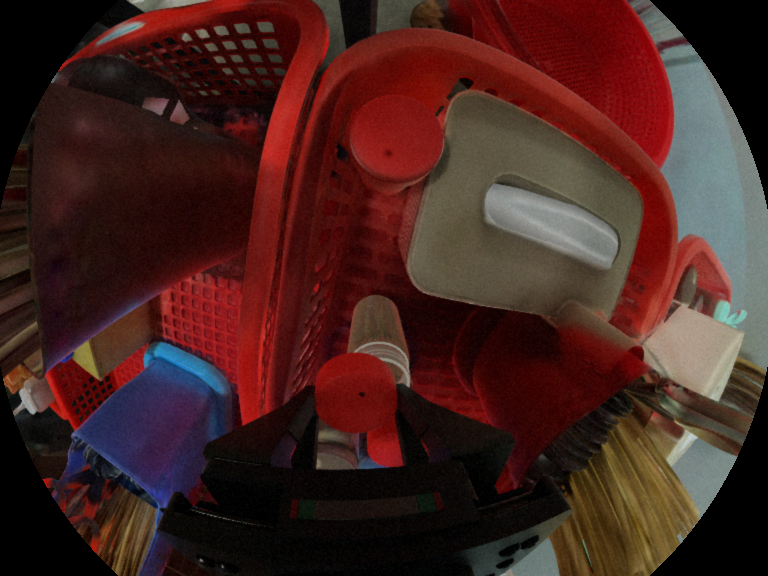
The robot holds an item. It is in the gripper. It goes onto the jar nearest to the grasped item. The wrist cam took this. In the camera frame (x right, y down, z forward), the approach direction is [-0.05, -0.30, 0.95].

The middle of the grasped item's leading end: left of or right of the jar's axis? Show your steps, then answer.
Leading end at [355, 386], jar at [379, 384]
Gap along the axis ≈ 4.0 mm
Pushed straight on, it lands at [355, 381]
Its miss has a component of 23.6 px left
Scale that way ≈ 1.82 px/mm
Offset = 23.6 / 1.82 = 13.0 mm
Final answer: left

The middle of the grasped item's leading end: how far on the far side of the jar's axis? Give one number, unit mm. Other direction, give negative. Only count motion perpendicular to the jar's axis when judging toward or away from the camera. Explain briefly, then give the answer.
Leading end at [355, 386], jar at [379, 384]
Gap along the axis ≈ 4.0 mm
Pushed straight on, it lands at [355, 381]
Its miss has a component of 2.5 px towards the camera
Scale that way ≈ 1.42 px/mm
Offset = 2.5 / 1.42 = 1.8 mm
Final answer: -1.8

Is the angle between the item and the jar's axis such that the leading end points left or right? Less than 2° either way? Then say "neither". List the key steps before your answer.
Leading end at [355, 386]
10 mm back along its center line: [356, 397]
If it were straight, that would be at [354, 397]
The difference has a component of 1.4 px right
At about 1.98 px/mm, that's 1.4 / 1.98 = 0.7 mm
Its tail end leans asin(0.7 / 10) = 4° that way, so its leading end points left
Final answer: left
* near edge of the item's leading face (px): [354, 352]
